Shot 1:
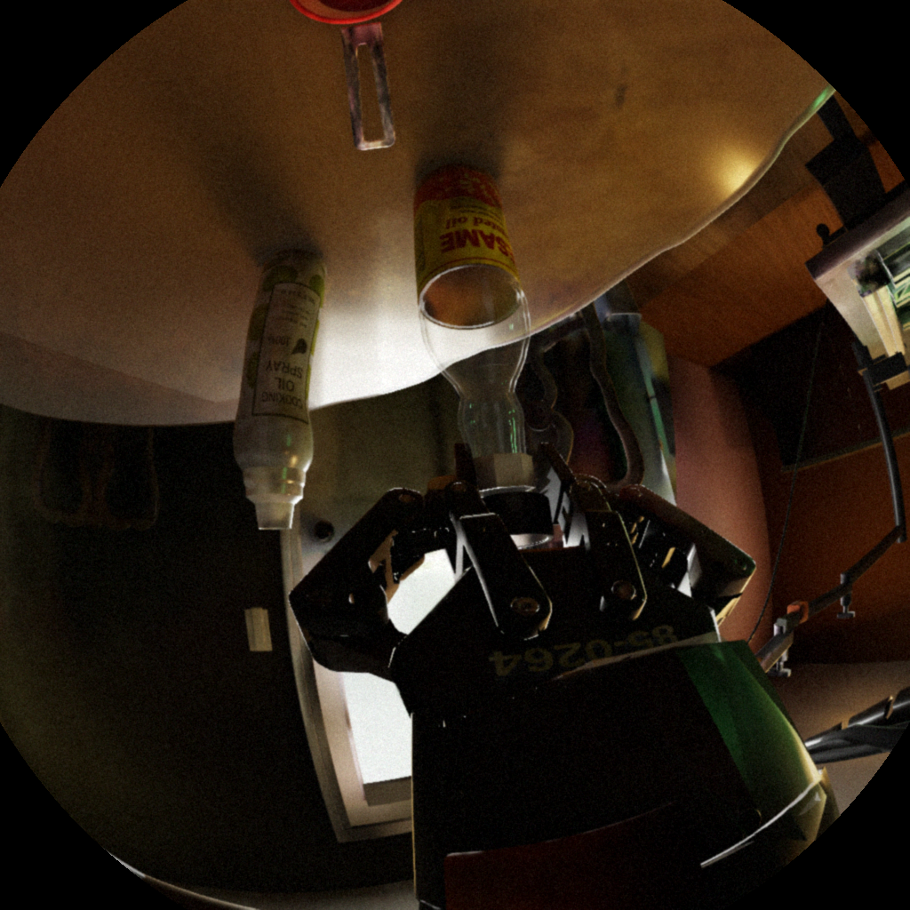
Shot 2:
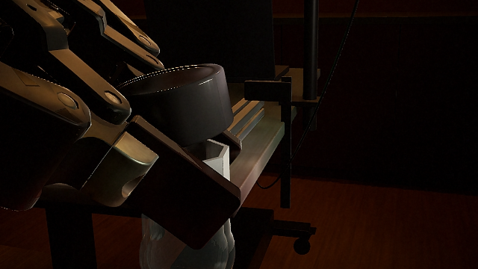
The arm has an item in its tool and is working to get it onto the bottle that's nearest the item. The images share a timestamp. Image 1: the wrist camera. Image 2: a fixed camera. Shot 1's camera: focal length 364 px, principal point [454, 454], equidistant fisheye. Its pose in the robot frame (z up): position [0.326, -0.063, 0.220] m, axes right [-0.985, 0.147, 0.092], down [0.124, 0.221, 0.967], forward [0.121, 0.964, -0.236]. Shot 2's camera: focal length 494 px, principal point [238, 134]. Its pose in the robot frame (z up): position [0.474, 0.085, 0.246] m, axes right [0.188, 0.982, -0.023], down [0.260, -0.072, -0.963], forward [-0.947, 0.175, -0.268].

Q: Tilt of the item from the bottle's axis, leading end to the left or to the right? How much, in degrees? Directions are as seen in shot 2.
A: 11° right
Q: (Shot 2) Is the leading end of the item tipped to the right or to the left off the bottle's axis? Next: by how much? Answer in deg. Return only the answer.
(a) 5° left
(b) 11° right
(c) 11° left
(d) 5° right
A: b
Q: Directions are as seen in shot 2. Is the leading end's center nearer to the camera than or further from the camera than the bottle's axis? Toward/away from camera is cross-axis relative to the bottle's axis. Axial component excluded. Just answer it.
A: Further
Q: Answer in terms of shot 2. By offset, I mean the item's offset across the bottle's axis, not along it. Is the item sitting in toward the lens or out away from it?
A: out
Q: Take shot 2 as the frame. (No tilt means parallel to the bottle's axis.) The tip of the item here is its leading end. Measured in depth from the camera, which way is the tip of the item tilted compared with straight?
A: Away from the camera
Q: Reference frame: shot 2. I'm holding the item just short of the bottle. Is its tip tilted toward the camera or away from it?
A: Away from the camera.
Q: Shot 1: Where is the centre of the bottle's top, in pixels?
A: [501, 491]
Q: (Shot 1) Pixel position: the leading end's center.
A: [508, 503]
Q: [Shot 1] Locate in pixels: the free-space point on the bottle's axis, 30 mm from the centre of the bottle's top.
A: [508, 561]
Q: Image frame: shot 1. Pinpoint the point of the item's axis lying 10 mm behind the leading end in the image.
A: [510, 526]
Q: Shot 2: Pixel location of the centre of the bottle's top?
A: [180, 150]
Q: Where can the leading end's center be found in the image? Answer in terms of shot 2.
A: [178, 131]
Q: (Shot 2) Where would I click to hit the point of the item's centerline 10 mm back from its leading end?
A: [170, 101]
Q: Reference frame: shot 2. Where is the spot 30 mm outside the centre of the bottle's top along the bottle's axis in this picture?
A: [175, 52]
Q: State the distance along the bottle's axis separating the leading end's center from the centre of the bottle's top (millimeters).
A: 5.4
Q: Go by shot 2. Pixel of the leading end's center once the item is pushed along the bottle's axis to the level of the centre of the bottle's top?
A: [179, 148]
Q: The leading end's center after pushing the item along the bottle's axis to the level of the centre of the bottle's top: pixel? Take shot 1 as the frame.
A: [507, 491]
